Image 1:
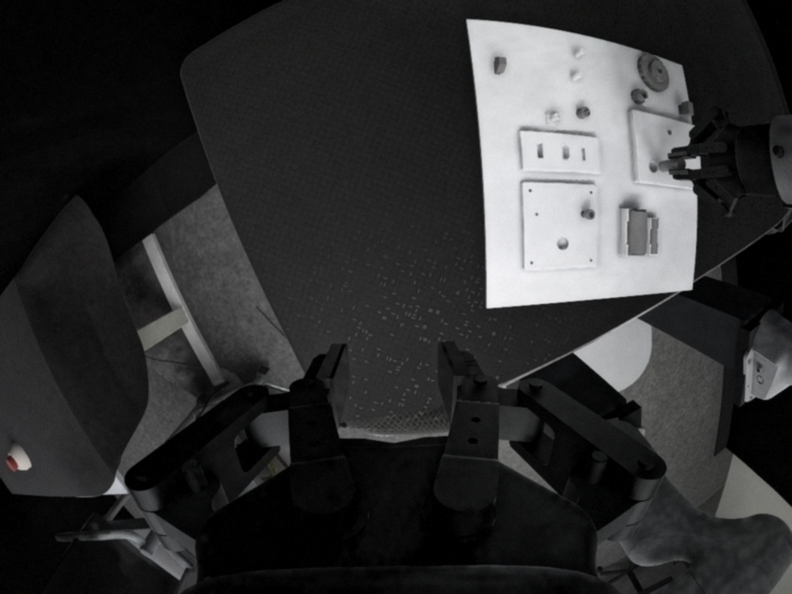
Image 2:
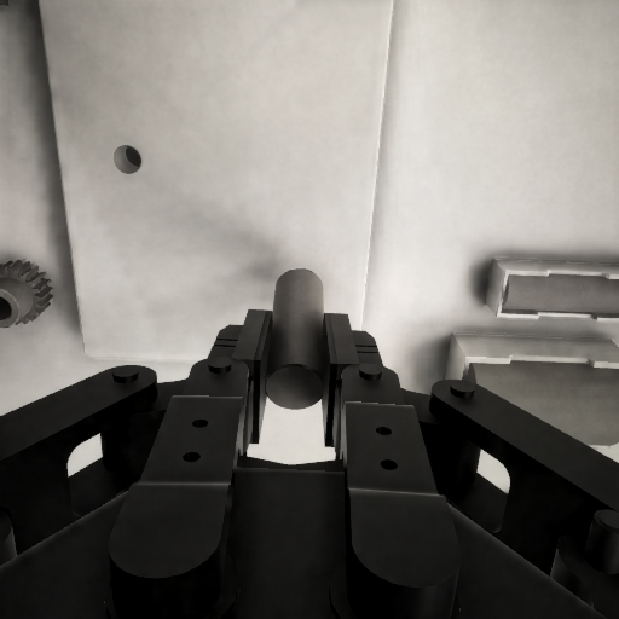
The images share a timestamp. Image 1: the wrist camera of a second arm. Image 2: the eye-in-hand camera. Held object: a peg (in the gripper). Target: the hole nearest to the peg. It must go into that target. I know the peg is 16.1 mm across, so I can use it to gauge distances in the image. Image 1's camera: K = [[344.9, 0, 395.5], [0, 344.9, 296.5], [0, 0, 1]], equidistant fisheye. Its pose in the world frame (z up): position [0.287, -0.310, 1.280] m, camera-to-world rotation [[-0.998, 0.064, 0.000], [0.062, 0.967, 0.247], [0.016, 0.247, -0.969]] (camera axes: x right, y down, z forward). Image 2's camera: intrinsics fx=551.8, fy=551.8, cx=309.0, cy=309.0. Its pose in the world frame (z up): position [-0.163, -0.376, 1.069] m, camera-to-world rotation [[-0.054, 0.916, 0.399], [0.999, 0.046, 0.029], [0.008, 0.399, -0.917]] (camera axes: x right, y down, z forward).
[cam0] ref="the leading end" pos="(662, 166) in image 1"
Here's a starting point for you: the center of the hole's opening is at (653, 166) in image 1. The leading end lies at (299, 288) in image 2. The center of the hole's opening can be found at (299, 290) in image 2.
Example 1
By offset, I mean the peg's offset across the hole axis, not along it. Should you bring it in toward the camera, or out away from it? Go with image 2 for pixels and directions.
Out away from it

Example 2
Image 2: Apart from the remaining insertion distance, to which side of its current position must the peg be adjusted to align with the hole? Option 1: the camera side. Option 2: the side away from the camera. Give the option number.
2

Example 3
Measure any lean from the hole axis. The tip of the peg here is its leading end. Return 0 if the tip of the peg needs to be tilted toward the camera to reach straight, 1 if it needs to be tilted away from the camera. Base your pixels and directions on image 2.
1

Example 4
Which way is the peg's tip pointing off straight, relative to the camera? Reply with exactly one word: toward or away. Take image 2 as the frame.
toward

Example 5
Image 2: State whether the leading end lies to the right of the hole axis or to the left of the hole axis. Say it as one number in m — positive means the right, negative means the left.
0.0000
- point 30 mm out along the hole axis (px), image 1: (667, 165)
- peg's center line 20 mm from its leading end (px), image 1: (669, 165)
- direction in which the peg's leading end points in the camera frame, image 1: [0.17, -0.25, 0.95]
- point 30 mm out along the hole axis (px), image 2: (298, 325)
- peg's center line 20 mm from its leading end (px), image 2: (297, 323)
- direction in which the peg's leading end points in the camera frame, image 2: [0.01, -0.56, 0.83]
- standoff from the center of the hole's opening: 0.0140 m
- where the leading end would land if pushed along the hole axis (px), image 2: (299, 274)
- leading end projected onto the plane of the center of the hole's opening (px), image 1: (656, 167)

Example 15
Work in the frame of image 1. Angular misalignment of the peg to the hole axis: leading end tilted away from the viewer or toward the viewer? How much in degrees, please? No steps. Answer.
away, 10°

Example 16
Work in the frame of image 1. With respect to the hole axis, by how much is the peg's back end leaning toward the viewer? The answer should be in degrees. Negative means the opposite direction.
+10

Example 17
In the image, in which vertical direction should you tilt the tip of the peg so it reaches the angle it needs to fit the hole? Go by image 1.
Up
